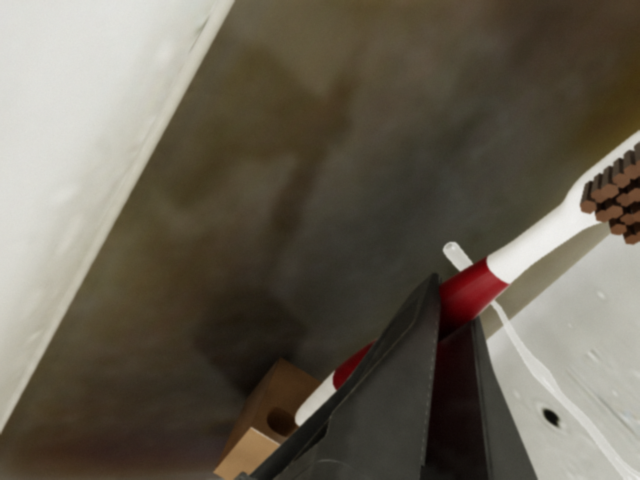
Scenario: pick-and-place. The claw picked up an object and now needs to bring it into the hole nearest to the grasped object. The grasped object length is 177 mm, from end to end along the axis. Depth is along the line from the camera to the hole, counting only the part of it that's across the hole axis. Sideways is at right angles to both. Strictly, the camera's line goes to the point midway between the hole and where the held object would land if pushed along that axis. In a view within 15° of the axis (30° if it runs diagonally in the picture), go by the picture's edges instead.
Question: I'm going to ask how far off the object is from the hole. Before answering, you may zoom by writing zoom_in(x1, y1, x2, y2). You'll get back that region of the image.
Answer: zoom_in(230, 380, 330, 480)
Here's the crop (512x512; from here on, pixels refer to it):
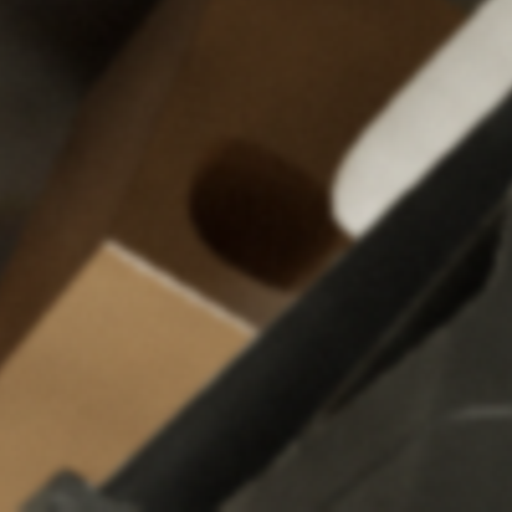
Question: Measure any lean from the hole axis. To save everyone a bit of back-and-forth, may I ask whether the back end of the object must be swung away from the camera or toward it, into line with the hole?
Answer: Away
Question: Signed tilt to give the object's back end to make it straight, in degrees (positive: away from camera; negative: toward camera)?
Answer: +9°
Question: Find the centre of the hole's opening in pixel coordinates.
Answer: (264, 214)
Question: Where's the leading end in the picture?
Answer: (351, 215)
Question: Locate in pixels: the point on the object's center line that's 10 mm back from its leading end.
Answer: (413, 169)
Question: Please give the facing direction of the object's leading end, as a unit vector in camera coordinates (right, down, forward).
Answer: [-0.51, 0.58, 0.63]
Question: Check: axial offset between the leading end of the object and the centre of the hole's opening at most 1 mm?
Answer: No
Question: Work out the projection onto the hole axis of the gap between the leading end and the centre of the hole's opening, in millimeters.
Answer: 5.8
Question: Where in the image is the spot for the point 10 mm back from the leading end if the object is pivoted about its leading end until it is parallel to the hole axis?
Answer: (413, 146)
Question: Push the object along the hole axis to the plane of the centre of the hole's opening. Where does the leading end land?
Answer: (316, 253)
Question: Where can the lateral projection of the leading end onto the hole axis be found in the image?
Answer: (298, 175)
